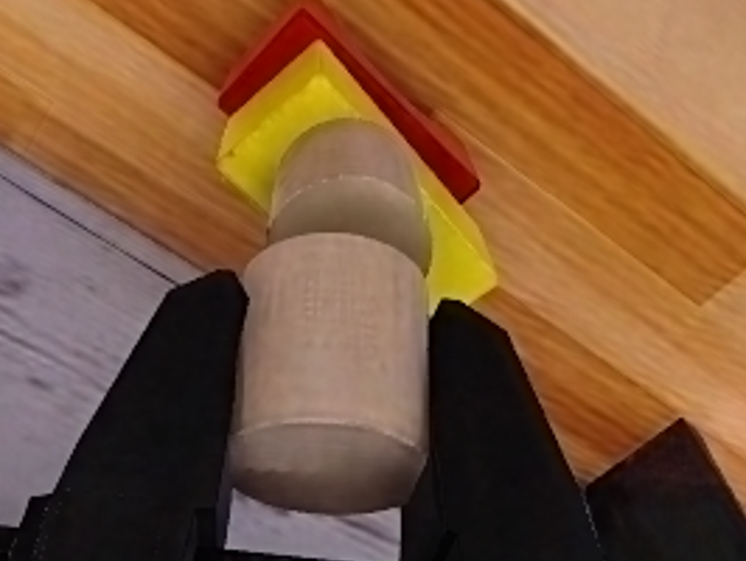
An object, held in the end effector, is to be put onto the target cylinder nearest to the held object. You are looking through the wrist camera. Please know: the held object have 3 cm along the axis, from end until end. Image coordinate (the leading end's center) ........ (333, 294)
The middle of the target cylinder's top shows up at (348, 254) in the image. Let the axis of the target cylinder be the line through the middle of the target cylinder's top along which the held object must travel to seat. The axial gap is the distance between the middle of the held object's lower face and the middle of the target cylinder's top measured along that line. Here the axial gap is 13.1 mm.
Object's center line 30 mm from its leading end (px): (323, 474)
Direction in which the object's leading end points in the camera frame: [0.08, -0.80, 0.59]
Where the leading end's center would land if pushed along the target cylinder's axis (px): (332, 254)

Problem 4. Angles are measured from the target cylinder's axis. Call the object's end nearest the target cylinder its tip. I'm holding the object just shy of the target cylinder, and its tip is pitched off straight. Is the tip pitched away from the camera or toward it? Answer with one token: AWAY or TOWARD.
TOWARD

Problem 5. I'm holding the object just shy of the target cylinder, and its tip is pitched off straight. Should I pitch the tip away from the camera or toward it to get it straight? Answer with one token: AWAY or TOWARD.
AWAY

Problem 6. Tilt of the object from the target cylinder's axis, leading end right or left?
Right

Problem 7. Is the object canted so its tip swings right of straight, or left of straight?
Right
